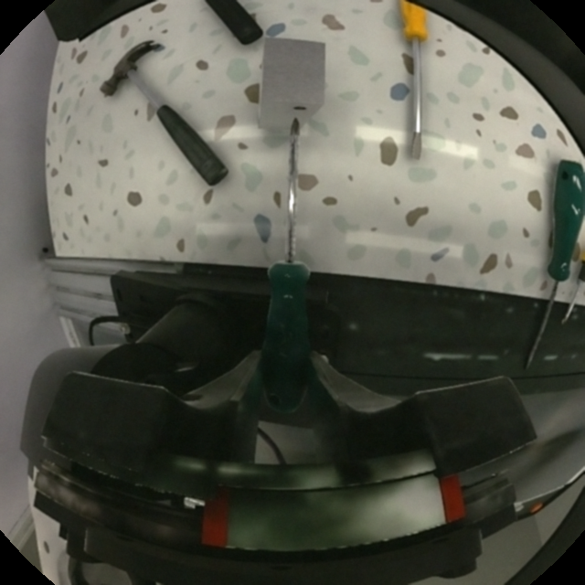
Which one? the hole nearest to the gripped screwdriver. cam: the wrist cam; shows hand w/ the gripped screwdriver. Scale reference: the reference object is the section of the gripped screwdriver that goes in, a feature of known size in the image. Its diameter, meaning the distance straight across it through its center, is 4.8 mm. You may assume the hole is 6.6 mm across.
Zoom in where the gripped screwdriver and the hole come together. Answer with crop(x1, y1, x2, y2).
crop(260, 90, 360, 190)
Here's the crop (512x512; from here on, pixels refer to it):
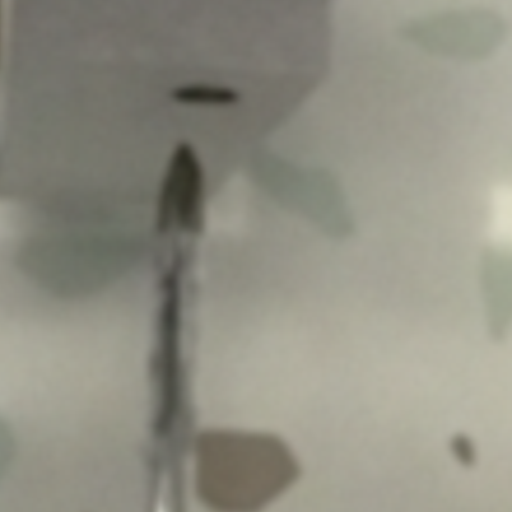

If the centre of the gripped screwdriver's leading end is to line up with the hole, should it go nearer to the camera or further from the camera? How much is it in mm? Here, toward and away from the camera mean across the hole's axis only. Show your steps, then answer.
Leading end at (183, 143), hole at (205, 95)
Gap along the axis ≈ 3.3 mm
Pushed straight in, it lands at (184, 113)
Its miss has a component of 18.4 px further from the camera
Scale that way ≈ 2.73 px/mm
Offset = 18.4 / 2.73 = 6.7 mm
Final answer: nearer, 6.7 mm

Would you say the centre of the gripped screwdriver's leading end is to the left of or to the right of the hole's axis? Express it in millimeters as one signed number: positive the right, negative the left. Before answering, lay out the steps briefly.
Leading end at (183, 143), hole at (205, 95)
Gap along the axis ≈ 3.3 mm
Pushed straight in, it lands at (184, 113)
Its miss has a component of 19.5 px to the left
Scale that way ≈ 10.64 px/mm
Offset = 19.5 / 10.64 = 1.8 mm
Final answer: -1.8

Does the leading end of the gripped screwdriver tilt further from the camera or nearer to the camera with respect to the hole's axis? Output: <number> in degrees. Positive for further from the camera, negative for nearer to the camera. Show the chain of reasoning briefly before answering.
If it were straight, the gripped screwdriver would be seen about 76° from end-on
It's seen about 67° from end-on
Its tail end leans 76 - 67 = 9° nearer to the camera, so its leading end points further from the camera
Final answer: +9
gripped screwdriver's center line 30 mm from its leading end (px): (171, 429)
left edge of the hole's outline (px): (169, 94)
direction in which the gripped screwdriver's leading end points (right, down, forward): [0.04, -0.96, -0.26]
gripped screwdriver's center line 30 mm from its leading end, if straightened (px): (174, 434)
